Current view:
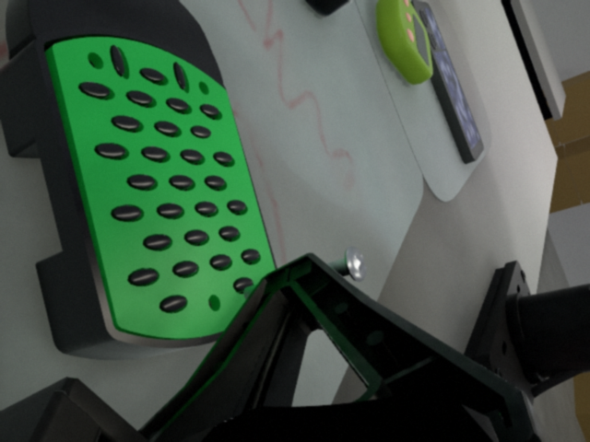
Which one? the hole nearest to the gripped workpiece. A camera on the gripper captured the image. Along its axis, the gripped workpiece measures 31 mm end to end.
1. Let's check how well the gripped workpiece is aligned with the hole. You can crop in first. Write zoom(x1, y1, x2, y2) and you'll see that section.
zoom(150, 160, 390, 400)
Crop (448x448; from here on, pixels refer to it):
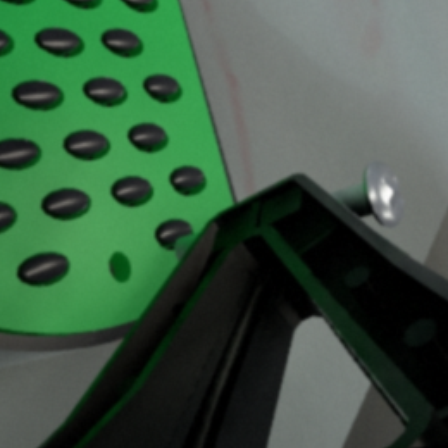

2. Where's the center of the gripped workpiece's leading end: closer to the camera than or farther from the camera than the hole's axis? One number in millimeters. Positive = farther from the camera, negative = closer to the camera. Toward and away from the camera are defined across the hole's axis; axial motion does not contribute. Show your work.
Leading end at (183,251), hole at (120,267)
Gap along the axis ≈ 12.6 mm
Pushed straight in, it lands at (113,271)
Its miss has a component of 7.8 px closer to the camera
Scale that way ≈ 4.97 px/mm
Offset = 7.8 / 4.97 = 1.6 mm
Answer: -1.6

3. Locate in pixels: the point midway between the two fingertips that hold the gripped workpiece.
(279,222)

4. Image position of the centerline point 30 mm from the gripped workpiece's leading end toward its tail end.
(387,193)

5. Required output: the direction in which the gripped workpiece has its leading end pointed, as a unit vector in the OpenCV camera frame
[-0.82, 0.29, 0.49]
